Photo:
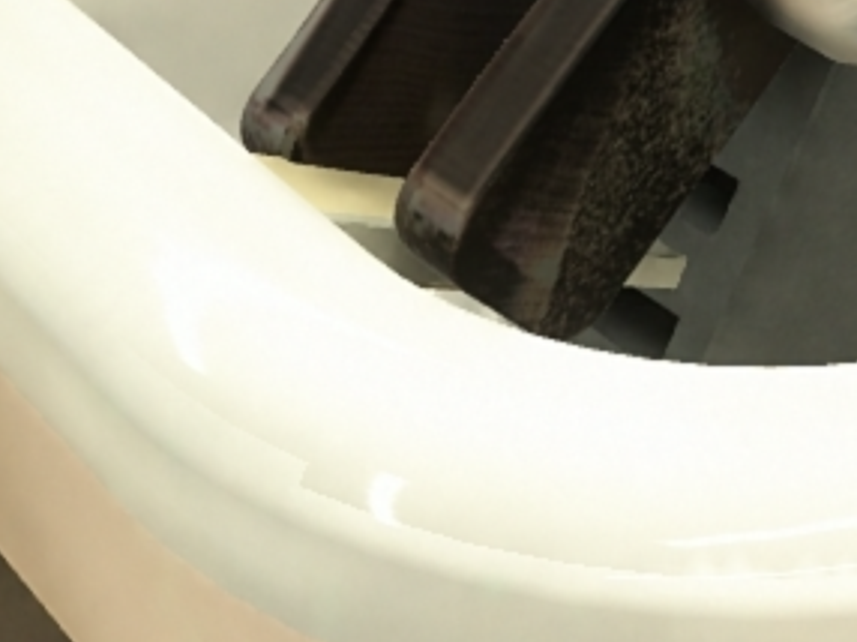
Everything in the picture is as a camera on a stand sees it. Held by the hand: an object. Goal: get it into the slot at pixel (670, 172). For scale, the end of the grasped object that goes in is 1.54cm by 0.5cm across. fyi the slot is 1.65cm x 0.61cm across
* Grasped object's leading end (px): [633, 246]
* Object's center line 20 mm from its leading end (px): [493, 233]
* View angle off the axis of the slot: 43°
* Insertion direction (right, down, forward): [0.63, 0.10, 0.77]
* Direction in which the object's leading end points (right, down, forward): [0.52, 0.07, 0.85]
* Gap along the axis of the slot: 0.78 cm
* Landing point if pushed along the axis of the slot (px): [691, 254]
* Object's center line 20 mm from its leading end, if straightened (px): [469, 224]
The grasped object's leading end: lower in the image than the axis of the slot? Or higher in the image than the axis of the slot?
Lower
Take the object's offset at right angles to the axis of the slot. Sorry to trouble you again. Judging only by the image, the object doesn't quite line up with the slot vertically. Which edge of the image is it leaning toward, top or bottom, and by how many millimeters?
Bottom, 7.2 mm
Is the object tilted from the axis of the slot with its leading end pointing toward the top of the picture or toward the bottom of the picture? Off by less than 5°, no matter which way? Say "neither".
neither
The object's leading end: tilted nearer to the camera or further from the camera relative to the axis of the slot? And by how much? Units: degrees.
Further, 8°
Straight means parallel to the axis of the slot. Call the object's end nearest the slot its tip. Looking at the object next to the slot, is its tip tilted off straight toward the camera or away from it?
Its tip is tilted off away from the camera.
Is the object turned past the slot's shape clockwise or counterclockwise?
counterclockwise
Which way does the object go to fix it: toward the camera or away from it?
Away from the camera, 4.2 mm.
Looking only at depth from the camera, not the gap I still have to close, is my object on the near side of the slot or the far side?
It's on the near side.
